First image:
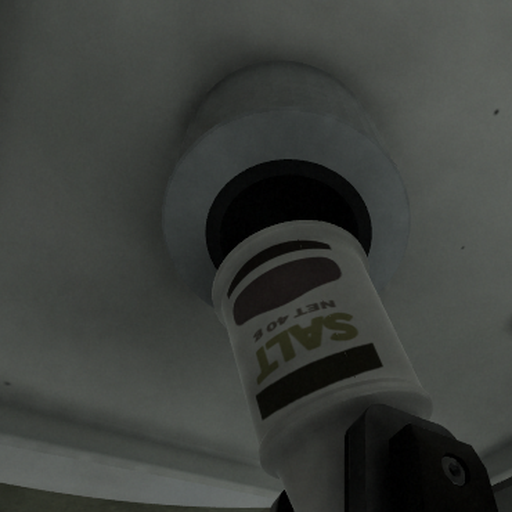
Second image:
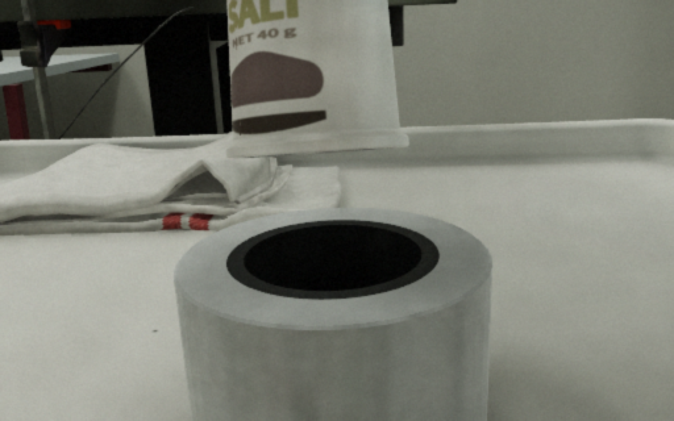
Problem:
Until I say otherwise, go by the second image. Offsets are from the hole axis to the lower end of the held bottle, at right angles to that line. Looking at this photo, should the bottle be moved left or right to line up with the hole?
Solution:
It should be moved right.
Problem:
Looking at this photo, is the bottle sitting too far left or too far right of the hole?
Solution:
It's sitting too far left.
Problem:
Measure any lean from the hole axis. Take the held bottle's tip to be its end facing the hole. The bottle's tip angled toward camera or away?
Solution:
toward
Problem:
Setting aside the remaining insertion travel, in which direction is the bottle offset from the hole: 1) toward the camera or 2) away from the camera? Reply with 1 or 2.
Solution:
1
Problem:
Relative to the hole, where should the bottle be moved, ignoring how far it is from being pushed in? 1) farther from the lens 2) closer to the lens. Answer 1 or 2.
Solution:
1
